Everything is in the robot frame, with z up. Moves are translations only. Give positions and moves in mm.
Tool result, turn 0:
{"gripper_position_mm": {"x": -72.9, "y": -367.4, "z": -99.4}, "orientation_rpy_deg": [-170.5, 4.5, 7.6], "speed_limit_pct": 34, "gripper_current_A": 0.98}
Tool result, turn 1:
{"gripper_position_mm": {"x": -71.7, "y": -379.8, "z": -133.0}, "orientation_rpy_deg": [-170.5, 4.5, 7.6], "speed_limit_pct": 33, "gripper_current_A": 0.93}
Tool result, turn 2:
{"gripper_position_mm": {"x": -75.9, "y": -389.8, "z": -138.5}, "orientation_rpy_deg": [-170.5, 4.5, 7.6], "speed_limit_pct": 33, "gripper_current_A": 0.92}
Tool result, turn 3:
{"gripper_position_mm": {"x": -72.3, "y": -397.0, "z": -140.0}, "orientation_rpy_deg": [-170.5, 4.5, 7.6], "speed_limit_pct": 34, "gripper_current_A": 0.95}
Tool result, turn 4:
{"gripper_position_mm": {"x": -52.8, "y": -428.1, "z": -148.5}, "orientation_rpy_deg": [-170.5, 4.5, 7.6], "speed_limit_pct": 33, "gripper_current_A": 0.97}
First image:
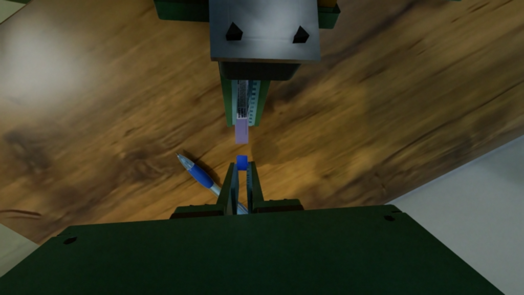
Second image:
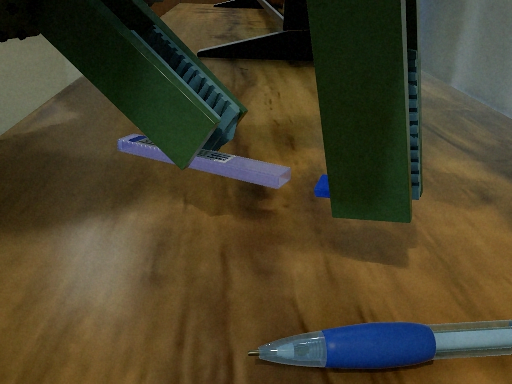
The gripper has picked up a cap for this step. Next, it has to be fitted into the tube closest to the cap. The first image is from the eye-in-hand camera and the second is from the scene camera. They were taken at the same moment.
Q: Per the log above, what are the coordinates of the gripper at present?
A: {"x": -52.8, "y": -428.1, "z": -148.5}

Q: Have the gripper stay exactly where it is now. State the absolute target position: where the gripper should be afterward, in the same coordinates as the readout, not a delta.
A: {"x": -52.8, "y": -428.1, "z": -148.5}
